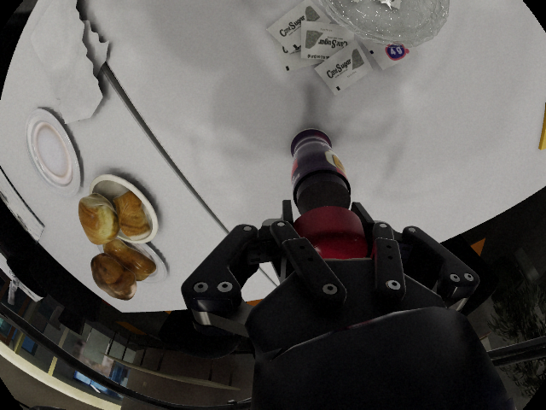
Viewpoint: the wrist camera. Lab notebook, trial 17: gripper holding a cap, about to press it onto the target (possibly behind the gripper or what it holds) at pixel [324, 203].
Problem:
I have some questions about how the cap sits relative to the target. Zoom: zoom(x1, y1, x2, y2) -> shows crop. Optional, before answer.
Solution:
zoom(240, 140, 360, 260)
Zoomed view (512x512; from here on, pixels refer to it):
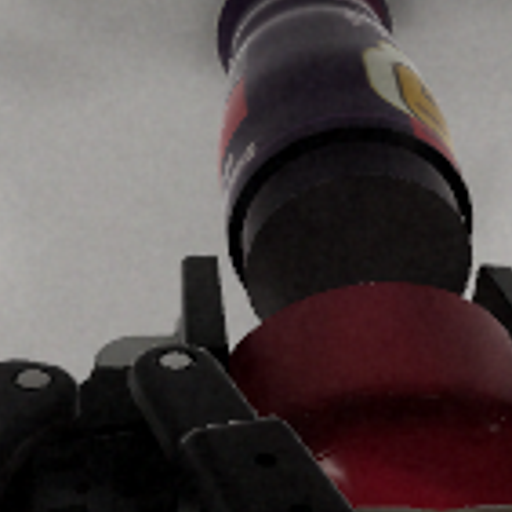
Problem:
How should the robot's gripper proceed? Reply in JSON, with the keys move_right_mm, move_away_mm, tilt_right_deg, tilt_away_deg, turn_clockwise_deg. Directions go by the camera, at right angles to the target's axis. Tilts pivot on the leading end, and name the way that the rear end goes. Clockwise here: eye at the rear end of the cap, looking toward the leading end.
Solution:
{"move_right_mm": 2.8, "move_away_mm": -3.3, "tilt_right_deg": 0, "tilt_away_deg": -3, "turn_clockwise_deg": 0}
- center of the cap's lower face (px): (367, 400)
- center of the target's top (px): (359, 273)
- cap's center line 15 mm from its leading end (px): (379, 474)
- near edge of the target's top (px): (340, 176)
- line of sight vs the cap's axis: 49 deg
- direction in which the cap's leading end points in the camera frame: [0.04, -0.65, 0.76]
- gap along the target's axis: 28 mm
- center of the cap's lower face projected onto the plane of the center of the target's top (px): (347, 290)
